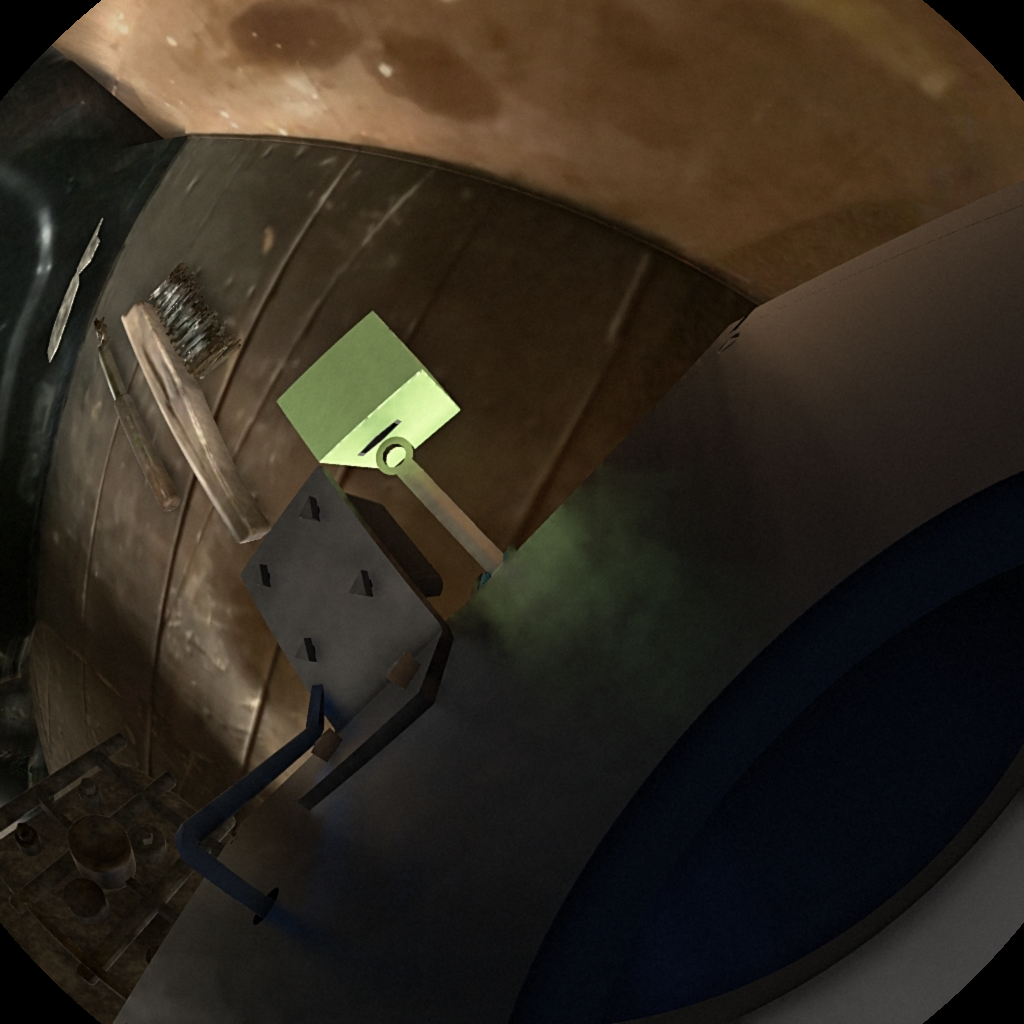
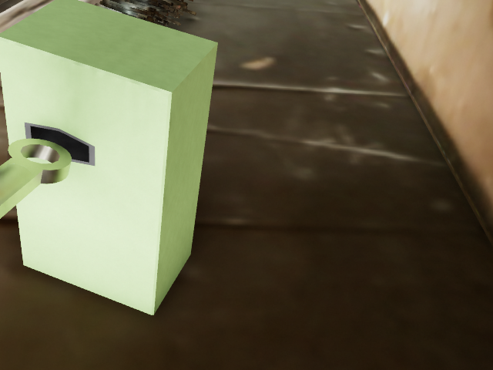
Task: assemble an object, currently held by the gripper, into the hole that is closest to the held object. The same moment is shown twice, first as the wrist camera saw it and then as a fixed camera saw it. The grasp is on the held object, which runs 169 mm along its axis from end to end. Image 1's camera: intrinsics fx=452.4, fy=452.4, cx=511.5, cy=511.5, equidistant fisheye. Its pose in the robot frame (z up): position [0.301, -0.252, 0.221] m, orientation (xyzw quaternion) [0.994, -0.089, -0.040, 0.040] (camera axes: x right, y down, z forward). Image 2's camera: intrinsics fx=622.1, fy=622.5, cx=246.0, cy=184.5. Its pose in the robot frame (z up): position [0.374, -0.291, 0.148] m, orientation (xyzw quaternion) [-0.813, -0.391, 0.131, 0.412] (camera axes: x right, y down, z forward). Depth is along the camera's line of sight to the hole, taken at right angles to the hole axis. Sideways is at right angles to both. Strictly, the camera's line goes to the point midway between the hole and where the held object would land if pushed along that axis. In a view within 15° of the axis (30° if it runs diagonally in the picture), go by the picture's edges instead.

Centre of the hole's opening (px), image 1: (379, 438)
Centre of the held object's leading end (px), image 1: (384, 444)
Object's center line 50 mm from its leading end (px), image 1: (461, 526)
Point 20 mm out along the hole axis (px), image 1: (407, 473)
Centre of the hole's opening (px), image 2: (59, 144)
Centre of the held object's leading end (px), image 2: (53, 149)
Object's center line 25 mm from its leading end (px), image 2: (7, 185)
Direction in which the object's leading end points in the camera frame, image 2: [0.18, -0.41, 0.89]
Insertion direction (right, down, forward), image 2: [0.33, -0.57, 0.75]
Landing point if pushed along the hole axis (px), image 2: (59, 143)
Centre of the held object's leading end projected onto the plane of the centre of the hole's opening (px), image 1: (379, 438)
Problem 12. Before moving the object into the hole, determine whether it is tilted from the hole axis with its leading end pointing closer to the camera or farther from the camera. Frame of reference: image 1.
Farther
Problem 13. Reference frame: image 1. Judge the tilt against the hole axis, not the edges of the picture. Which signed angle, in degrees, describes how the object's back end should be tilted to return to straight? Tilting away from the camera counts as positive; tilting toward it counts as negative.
+14.1°
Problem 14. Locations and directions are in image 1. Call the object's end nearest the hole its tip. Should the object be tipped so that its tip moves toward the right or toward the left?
Its tip should move toward the right.
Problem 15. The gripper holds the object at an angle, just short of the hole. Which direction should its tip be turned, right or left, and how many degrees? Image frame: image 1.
Right, 3.7 degrees
